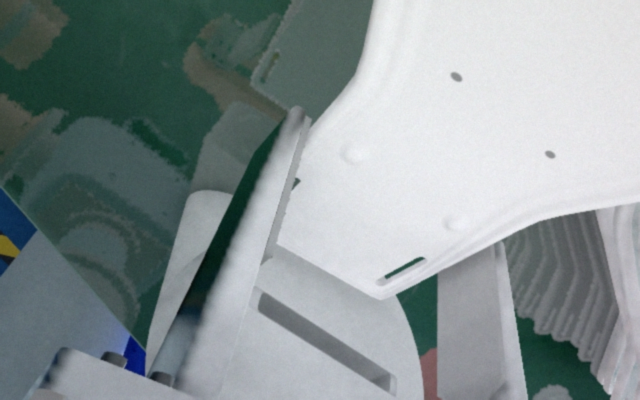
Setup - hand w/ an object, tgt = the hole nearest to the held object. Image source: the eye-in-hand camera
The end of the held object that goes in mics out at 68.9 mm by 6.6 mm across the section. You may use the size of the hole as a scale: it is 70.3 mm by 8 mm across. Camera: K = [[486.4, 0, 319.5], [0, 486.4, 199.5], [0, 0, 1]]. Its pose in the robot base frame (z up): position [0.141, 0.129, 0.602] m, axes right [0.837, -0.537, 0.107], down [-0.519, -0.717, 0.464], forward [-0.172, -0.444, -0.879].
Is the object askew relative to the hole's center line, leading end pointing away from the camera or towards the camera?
away

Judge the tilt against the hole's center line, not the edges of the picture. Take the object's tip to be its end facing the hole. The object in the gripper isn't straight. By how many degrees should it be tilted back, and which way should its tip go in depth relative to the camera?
5°, tip toward the camera

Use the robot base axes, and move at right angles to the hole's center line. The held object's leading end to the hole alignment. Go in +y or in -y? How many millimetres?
-y, 27.5 mm

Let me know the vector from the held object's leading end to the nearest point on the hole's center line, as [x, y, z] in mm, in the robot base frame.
[-0.1, -27.5, 16.5]

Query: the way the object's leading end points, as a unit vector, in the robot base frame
[-0.86, -0.33, -0.39]

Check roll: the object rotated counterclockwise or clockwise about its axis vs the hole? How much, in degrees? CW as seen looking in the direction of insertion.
counterclockwise, 2°

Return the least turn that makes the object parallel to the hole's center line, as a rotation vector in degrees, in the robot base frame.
[2, 2, -6]

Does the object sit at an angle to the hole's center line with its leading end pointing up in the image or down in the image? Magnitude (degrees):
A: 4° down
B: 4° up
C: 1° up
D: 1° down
A

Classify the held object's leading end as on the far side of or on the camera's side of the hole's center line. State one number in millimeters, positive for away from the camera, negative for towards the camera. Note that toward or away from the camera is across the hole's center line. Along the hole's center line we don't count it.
-4.7

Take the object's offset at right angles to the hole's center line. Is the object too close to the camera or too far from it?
Too close
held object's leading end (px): x=313, y=257
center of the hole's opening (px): x=329, y=344
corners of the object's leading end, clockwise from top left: x=242, y=208, x=379, y=287, x=378, y=302, x=237, y=222
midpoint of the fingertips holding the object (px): x=383, y=201
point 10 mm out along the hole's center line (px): x=348, y=337
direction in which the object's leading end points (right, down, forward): [-0.58, 0.50, 0.64]
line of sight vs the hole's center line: 47°
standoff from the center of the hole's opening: 15.4 mm
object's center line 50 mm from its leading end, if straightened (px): x=420, y=196
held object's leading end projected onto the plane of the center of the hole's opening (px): x=287, y=272
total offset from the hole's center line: 32.1 mm
